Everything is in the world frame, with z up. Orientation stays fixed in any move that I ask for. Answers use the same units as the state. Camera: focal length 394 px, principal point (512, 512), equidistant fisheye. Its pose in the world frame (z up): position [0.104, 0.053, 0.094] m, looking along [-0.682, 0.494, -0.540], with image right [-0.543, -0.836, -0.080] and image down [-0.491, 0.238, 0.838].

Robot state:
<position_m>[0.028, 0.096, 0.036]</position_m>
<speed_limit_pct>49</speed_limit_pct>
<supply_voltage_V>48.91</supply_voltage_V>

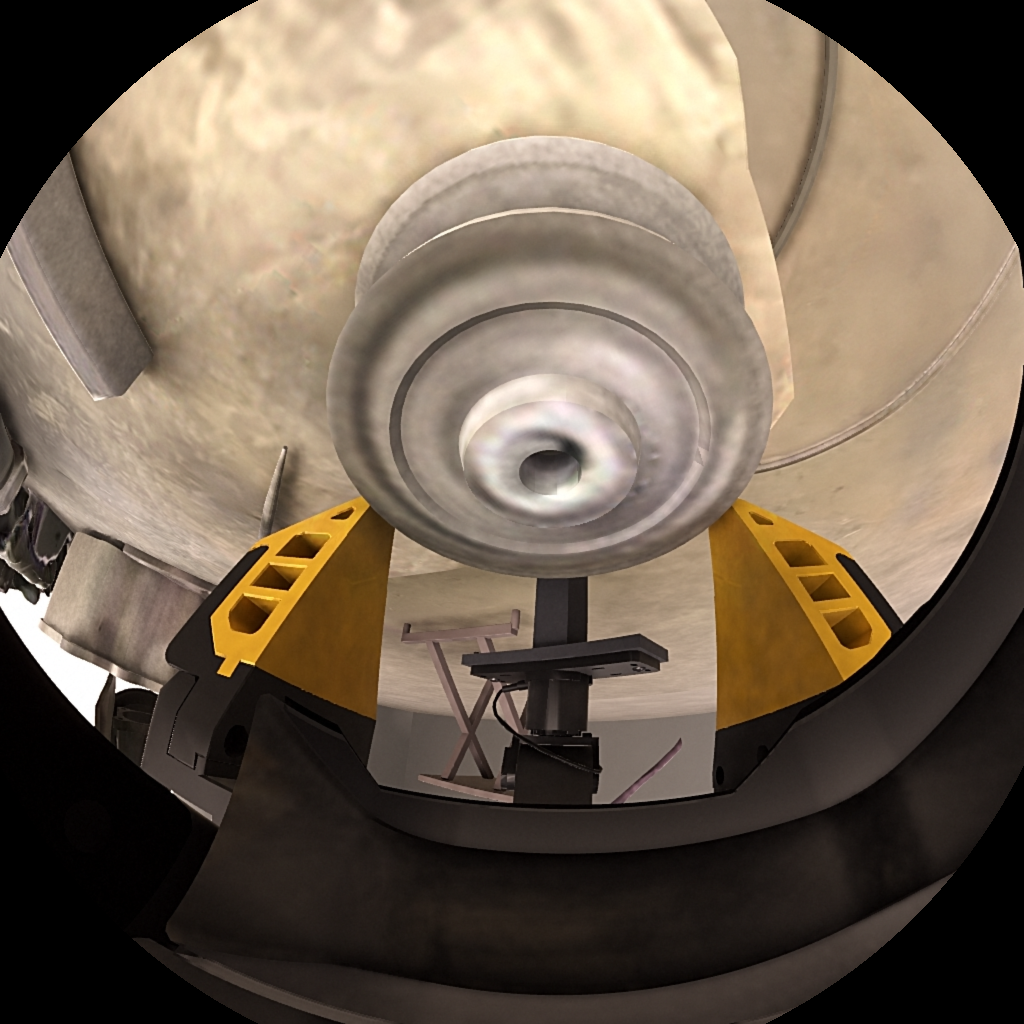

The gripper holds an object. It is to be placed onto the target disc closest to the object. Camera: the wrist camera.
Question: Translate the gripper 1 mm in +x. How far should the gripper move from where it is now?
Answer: [0.001, 0.000, 0.000]
